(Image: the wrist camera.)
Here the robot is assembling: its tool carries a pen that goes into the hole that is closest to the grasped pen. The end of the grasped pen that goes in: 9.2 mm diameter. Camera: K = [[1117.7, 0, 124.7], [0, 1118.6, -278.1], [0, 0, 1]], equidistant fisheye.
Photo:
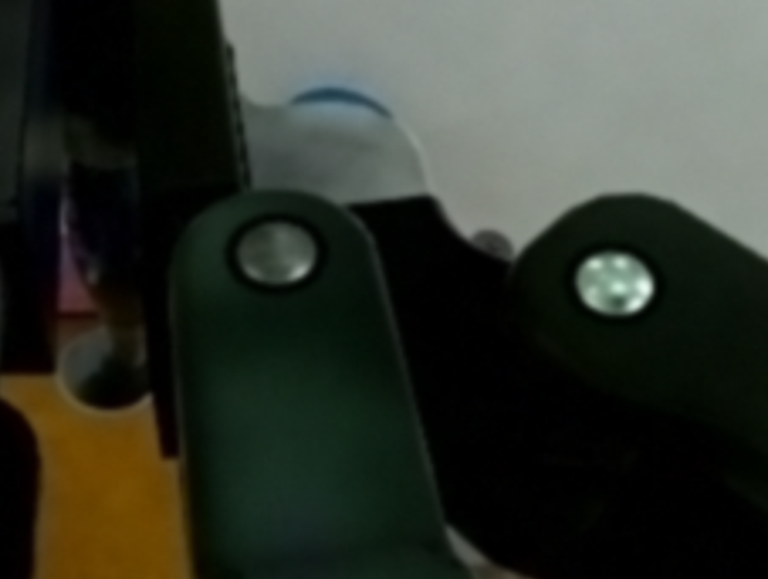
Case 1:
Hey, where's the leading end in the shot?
(133, 359)

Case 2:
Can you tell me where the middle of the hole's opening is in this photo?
(110, 369)

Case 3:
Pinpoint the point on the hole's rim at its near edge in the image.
(115, 409)

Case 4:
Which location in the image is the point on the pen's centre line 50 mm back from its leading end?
(111, 134)

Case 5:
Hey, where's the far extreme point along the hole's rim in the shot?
(106, 330)

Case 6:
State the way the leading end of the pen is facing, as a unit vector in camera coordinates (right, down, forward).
[0.05, 0.87, 0.49]

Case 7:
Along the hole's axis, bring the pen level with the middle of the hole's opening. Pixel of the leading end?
(135, 376)

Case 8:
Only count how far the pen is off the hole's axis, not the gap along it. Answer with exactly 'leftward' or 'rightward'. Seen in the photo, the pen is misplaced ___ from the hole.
rightward

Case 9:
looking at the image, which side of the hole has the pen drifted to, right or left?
right

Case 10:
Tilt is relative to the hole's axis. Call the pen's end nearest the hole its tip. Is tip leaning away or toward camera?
away

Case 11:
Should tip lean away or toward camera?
toward

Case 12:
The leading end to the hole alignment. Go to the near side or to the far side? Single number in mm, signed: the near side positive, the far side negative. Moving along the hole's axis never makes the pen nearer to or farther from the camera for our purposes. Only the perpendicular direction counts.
-1.6
